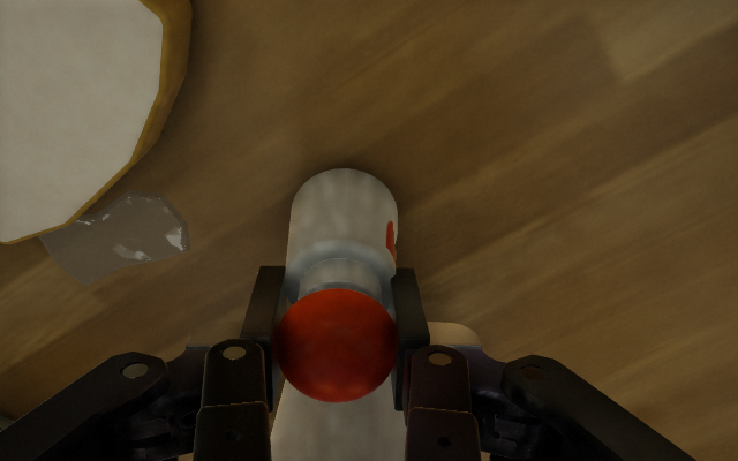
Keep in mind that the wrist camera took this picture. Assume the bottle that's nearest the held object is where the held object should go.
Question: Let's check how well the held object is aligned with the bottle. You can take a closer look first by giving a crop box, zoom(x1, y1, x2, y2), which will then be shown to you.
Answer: zoom(250, 240, 410, 400)
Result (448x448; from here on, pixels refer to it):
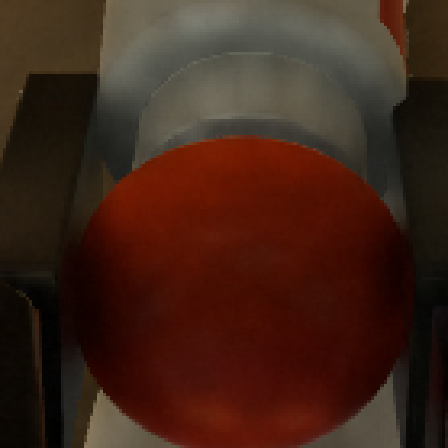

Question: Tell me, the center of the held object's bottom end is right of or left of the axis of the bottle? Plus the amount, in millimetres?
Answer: Left, 0.2 mm

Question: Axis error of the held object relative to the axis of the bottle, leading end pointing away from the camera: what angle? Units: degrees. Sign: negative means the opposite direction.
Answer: 8

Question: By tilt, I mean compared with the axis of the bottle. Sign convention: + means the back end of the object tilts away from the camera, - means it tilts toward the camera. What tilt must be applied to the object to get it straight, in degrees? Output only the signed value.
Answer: +8

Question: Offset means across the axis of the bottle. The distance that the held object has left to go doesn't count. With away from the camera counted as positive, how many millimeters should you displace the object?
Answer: -2.4 mm

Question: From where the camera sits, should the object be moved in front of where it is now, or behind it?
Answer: in front

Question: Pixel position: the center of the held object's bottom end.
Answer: (242, 277)

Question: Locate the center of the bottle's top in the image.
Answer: (248, 212)

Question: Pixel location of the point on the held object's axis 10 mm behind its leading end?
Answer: (241, 346)

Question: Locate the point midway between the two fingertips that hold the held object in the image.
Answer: (243, 175)

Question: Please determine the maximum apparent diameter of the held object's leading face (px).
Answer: 334 px

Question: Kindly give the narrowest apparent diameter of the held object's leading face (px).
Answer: 276 px

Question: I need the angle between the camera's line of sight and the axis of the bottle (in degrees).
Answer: 40°

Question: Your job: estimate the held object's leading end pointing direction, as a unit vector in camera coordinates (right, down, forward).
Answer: [-0.04, -0.42, 0.91]

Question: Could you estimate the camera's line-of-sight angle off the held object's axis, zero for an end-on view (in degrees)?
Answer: 35°

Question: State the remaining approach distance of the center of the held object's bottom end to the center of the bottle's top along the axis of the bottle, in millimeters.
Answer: 6.0 mm

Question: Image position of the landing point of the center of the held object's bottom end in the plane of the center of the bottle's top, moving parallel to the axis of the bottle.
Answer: (245, 232)
